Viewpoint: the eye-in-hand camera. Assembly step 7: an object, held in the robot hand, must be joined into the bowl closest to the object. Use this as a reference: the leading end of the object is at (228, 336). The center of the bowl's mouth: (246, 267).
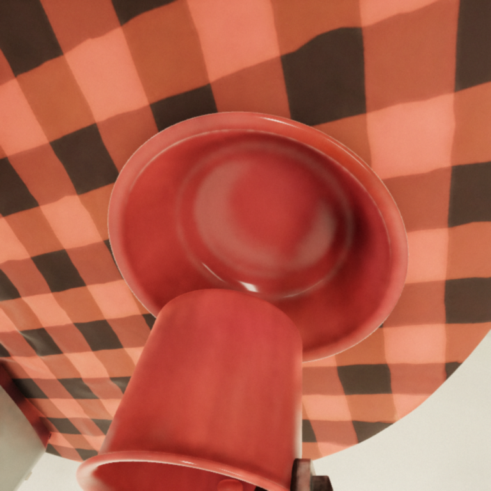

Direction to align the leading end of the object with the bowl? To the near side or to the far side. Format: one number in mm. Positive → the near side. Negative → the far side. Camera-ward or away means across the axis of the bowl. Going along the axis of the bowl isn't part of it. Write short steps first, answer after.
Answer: Leading end at (228, 336), bowl at (246, 267)
Gap along the axis ≈ 21.9 mm
Pushed straight in, it lands at (238, 308)
Its miss has a component of 41.6 px to the far side
Scale that way ≈ 1.28 px/mm
Offset = 41.6 / 1.28 = 32.5 mm
Final answer: 32.5
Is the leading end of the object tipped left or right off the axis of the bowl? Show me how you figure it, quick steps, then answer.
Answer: Leading end at (228, 336)
50 mm back along its center line: (209, 428)
If it were straight, that would be at (200, 422)
The difference has a component of 10.6 px right
At about 2.26 px/mm, that's 10.6 / 2.26 = 4.7 mm
Its rear end leans asin(4.7 / 50) = 5° that way, so its leading end points left
Final answer: Left
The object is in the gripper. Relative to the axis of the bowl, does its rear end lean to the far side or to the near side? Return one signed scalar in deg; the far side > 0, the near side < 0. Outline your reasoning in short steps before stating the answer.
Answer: If it were straight, the object would be seen about 51° from end-on
It's seen about 55° from end-on
Its rear end leans 55 - 51 = 4° to the far side, so its leading end points to the near side
Final answer: 4
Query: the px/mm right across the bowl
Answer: 1.8
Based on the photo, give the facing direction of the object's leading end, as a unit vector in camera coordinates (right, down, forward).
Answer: [0.14, -0.64, 0.76]
